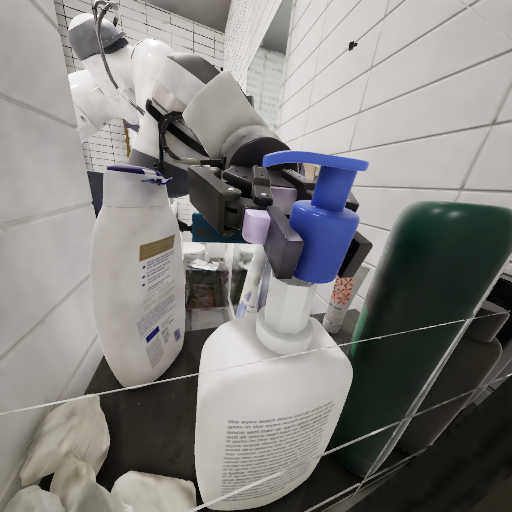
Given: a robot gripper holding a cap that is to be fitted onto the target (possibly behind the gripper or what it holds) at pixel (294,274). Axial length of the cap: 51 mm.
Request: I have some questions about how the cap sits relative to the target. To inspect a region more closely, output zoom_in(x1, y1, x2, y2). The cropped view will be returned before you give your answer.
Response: zoom_in(190, 140, 380, 330)
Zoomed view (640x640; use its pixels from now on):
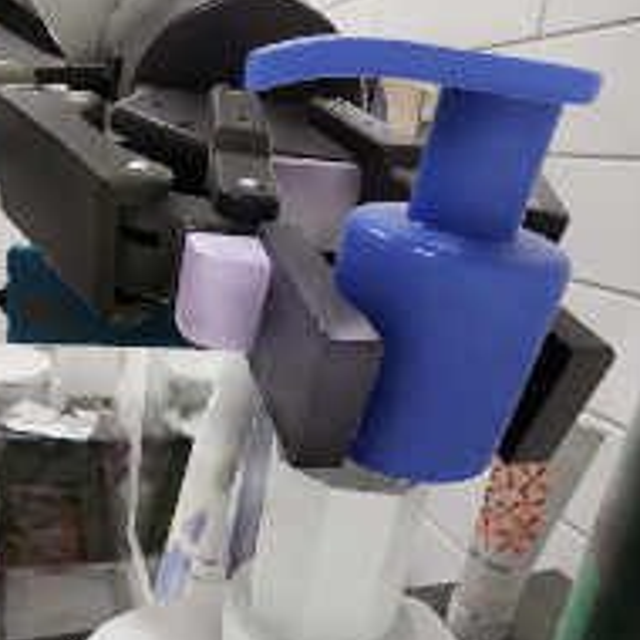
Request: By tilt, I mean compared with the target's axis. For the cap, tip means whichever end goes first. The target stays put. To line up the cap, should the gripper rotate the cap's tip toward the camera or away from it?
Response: Rotate the tip 9° toward the camera.
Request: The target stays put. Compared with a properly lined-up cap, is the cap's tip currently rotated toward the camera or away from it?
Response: The tip is rotated 9° away from the camera.
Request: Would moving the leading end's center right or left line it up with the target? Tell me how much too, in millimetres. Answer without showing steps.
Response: Left, 5.6 mm
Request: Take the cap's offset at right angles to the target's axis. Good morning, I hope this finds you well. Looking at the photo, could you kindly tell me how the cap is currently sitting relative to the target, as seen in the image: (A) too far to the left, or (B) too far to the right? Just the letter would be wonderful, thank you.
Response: B
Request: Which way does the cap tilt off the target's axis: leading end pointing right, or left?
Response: Left
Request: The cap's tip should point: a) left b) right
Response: b
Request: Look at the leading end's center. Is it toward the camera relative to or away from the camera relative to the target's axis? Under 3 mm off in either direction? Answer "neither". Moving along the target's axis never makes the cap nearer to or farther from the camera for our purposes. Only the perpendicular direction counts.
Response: Away
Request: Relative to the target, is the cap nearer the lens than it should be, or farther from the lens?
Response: Farther
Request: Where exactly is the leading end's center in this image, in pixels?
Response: (394, 423)
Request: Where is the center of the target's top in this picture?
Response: (350, 454)
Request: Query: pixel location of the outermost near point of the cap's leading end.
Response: (384, 477)
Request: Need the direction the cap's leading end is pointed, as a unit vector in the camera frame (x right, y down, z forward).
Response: [-0.13, 0.86, 0.50]
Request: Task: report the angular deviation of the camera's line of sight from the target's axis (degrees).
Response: 66 degrees
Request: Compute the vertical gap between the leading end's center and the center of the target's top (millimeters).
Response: 4.8 mm
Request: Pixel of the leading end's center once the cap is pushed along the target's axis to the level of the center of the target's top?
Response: (388, 450)
